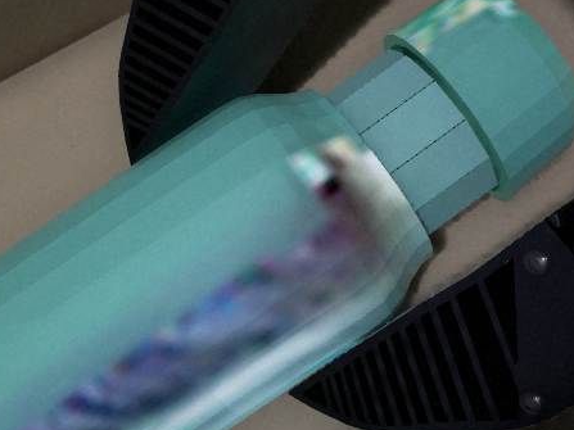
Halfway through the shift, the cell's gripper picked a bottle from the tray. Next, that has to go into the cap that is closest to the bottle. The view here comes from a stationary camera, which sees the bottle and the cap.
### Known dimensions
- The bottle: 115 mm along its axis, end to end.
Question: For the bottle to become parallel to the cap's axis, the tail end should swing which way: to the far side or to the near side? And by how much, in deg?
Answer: 0°
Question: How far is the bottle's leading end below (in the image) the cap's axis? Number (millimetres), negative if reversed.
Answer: -0.4
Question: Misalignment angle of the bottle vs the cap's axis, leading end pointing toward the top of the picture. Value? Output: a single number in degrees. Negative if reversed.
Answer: 1
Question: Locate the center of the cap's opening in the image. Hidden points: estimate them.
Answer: (444, 118)
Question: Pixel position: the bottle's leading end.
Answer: (439, 119)
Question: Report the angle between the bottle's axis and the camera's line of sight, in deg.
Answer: 78
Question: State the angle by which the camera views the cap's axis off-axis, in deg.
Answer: 77
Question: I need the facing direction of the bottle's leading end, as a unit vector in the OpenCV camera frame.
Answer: [0.81, -0.59, 0.00]
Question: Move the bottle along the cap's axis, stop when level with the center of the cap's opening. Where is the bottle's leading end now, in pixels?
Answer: (445, 116)
